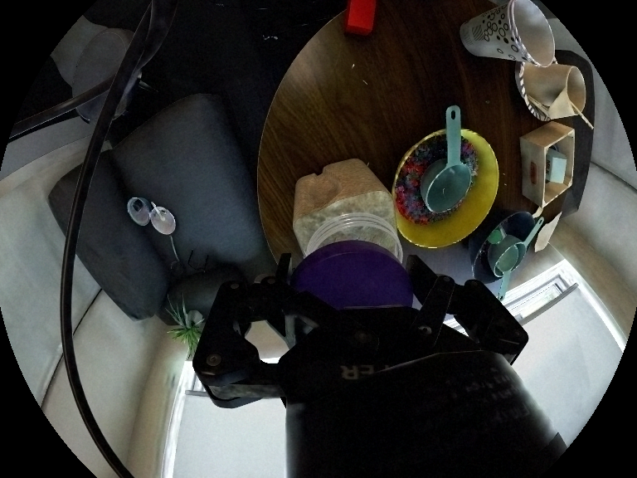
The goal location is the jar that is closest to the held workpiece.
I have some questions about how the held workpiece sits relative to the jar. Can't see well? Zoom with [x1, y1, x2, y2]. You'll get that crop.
[220, 190, 430, 400]
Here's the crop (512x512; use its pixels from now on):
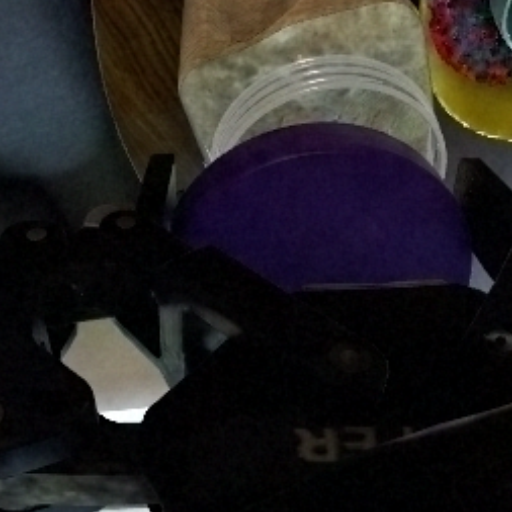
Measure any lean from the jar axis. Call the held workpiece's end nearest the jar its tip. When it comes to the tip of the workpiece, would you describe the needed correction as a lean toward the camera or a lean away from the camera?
Toward
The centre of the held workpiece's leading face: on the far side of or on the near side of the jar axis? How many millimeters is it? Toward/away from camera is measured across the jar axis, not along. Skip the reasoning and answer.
5 mm to the near side
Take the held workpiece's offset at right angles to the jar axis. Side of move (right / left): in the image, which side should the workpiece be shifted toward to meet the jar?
Right
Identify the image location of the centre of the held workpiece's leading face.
x=315, y=265
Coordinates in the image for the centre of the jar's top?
x=335, y=186
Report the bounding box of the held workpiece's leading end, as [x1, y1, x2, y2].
[162, 121, 457, 371]
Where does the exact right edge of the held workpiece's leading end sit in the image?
x=461, y=222
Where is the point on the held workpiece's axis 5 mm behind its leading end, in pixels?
x=317, y=275
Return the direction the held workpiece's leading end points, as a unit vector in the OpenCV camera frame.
[-0.03, -0.36, 0.93]
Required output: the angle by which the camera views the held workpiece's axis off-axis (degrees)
37
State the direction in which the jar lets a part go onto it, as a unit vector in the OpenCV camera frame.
[-0.06, -0.57, 0.82]
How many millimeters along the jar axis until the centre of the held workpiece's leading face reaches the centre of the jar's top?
37 mm
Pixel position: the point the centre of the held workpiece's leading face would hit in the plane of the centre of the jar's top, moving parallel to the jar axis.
x=298, y=186
